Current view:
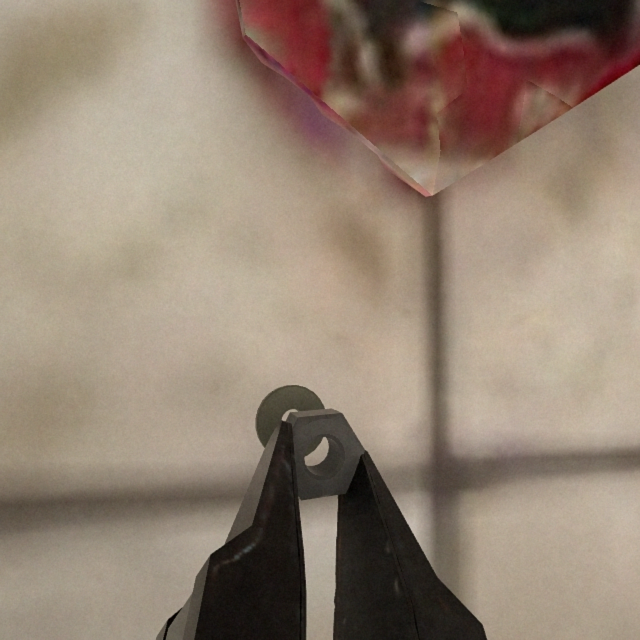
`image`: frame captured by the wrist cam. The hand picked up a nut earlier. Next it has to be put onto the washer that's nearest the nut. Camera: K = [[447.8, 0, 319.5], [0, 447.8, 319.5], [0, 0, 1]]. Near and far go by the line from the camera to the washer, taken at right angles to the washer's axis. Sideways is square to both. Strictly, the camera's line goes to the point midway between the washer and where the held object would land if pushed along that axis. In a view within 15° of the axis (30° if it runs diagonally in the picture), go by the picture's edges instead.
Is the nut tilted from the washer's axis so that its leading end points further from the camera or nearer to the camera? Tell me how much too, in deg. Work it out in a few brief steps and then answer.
Leading end at [311, 447]
10 mm back along its center line: [327, 459]
If it were straight, that would be at [330, 454]
The difference has a component of 1.3 px nearer to the camera
At about 5.17 px/mm, that's 1.3 / 5.17 = 0.3 mm
Its rear end leans asin(0.3 / 10) = 2° that way, so its leading end points further from the camera
So: 2° further

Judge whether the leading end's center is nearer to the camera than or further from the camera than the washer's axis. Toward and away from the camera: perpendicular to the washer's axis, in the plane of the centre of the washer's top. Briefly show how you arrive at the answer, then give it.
Leading end at [311, 447], washer at [293, 422]
Gap along the axis ≈ 7.9 mm
Pushed straight on, it lands at [299, 443]
Its miss has a component of 11.3 px further from the camera
Scale that way ≈ 4.38 px/mm
Offset = 11.3 / 4.38 = 2.6 mm
So: further

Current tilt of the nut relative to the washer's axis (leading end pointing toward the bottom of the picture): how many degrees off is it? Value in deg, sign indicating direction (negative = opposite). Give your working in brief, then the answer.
Leading end at [311, 447]
10 mm back along its center line: [327, 459]
If it were straight, that would be at [330, 454]
The difference has a component of 6.1 px toward the bottom of the picture
At about 5.82 px/mm, that's 6.1 / 5.82 = 1.0 mm
Its rear end leans asin(1.0 / 10) = 6° that way, so its leading end points toward the top of the picture
So: -6
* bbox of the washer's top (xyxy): [257, 384, 327, 459]
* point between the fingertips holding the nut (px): [316, 436]
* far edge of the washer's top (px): [326, 432]
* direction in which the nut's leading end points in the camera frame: [-0.30, 0.05, 0.95]
